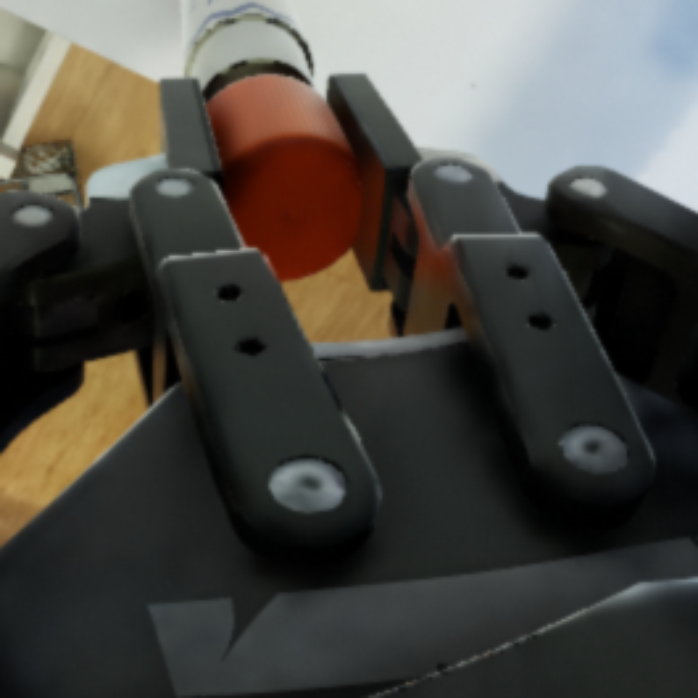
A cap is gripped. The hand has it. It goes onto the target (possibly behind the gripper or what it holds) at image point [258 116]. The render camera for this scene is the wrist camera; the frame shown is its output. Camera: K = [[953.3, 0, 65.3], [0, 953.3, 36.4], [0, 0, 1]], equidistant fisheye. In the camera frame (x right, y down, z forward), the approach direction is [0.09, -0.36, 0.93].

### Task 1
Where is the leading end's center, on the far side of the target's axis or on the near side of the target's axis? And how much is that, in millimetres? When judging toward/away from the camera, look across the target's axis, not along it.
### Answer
2 mm to the far side

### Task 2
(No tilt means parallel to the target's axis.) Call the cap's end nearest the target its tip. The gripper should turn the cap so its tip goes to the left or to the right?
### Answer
So the tip goes to the right.

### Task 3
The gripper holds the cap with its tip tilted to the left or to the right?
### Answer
The tip is tilted to the left.

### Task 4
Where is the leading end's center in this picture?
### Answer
(263, 144)

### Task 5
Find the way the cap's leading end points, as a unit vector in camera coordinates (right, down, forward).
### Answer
[0.02, -0.34, 0.94]

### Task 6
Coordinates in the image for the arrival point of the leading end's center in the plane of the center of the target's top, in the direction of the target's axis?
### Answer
(259, 124)

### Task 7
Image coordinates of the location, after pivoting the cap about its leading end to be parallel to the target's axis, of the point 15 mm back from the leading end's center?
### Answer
(271, 187)

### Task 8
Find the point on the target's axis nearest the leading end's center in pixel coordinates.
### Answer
(262, 137)
